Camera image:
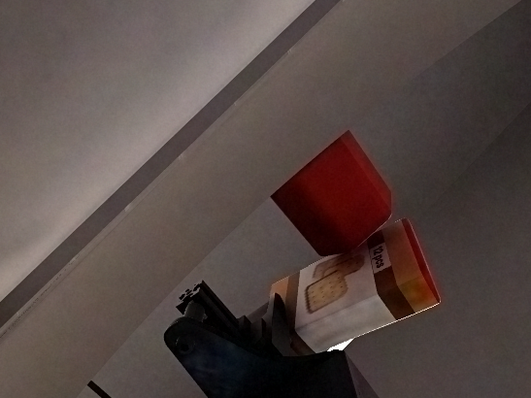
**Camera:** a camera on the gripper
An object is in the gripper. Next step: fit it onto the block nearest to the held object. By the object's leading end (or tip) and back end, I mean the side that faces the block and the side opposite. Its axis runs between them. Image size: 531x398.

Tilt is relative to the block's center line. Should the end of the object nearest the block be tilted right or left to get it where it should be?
left

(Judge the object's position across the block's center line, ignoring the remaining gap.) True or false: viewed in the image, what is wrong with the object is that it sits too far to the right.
False

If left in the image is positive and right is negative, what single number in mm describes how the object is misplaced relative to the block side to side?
+23 mm

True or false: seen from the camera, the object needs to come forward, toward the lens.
False
